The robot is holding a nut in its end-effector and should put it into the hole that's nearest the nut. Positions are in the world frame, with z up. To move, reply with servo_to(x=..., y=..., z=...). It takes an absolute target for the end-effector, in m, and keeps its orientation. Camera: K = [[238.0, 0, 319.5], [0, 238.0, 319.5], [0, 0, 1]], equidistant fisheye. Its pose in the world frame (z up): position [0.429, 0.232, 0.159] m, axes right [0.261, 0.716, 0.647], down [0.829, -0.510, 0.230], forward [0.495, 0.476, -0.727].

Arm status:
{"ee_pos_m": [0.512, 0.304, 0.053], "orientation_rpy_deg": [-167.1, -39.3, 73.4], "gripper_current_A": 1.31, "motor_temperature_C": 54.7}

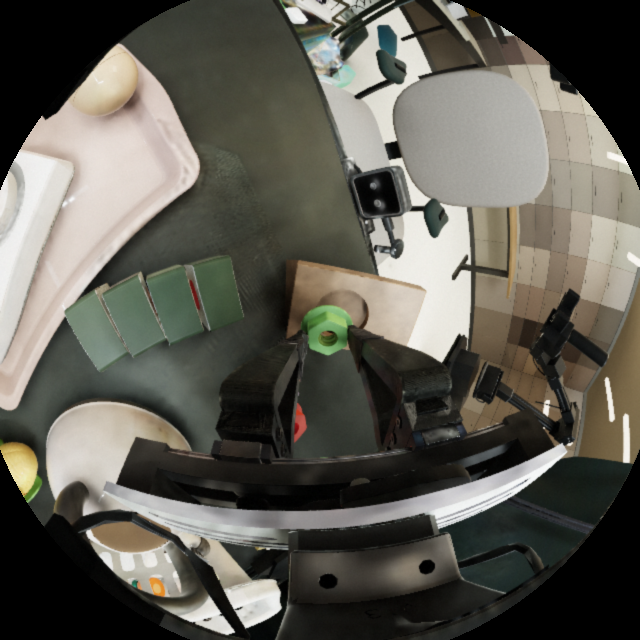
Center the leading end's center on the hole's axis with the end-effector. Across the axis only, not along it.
servo_to(x=0.514, y=0.313, z=0.061)
